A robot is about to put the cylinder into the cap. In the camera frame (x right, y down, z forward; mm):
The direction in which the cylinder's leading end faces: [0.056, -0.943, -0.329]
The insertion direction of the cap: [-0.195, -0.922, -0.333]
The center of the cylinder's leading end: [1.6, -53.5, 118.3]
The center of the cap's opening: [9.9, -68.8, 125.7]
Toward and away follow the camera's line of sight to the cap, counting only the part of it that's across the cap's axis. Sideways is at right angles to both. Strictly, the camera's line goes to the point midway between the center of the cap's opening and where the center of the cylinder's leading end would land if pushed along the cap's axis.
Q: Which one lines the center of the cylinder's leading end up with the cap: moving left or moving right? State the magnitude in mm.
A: right, 9.7 mm
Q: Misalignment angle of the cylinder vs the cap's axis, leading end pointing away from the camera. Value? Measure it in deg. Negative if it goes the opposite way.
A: 2
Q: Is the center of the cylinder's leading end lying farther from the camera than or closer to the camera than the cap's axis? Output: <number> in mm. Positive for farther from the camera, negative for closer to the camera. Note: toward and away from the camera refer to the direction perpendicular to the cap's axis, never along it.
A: -12.9
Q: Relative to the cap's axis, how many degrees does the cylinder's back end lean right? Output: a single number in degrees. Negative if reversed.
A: -14
